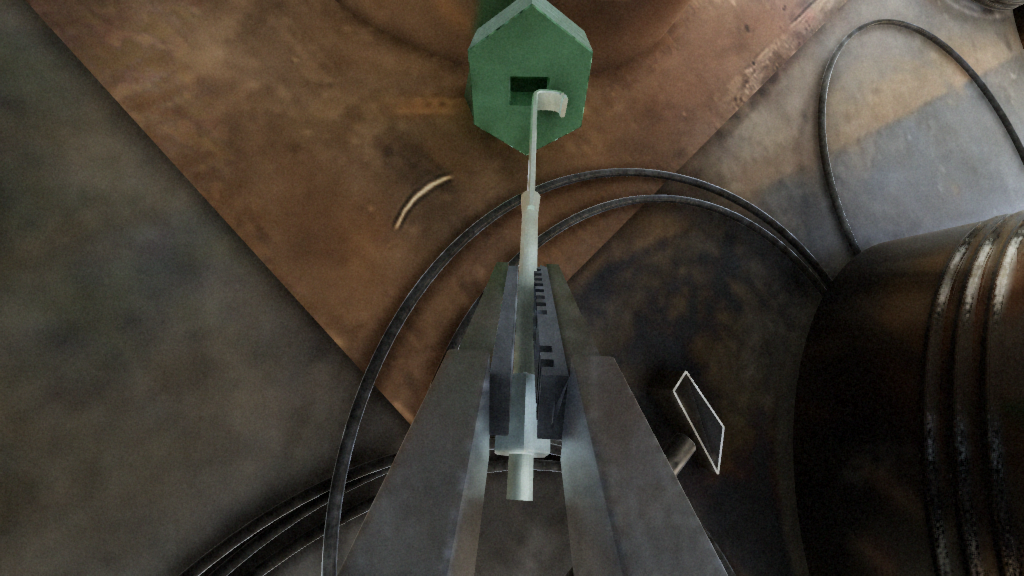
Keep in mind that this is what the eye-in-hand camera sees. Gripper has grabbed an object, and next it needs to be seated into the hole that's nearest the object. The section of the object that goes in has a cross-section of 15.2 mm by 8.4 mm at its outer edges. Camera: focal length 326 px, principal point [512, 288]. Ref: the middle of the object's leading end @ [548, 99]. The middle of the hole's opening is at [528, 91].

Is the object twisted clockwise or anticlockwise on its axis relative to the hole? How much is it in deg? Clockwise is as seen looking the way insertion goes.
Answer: Clockwise, 3°
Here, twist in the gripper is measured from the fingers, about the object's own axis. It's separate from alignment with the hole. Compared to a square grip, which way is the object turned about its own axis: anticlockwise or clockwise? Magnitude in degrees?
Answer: Clockwise, 3°
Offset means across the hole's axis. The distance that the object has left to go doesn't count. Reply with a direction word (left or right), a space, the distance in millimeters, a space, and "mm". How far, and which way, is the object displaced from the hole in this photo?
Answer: right 9.2 mm
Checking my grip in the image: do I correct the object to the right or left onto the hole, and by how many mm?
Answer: Left, 9.2 mm
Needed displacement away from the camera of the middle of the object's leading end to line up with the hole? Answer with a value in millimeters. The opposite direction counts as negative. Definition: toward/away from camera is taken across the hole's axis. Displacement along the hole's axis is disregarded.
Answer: 2.2
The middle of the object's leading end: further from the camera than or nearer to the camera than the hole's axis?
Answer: Nearer
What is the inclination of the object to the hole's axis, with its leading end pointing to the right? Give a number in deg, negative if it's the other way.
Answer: 2
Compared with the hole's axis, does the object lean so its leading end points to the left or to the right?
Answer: Right
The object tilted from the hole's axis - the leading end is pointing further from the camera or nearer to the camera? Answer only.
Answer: Nearer
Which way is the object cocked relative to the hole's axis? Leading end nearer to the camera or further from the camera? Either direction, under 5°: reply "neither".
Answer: Nearer
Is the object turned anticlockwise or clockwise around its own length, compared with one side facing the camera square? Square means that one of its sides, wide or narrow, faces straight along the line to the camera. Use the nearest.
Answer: Clockwise
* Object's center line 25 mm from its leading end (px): [549, 132]
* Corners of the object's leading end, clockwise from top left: [536, 87], [564, 90], [560, 109], [534, 107]
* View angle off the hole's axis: 18°
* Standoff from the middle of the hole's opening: 18.0 mm
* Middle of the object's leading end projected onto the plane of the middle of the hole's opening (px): [547, 84]
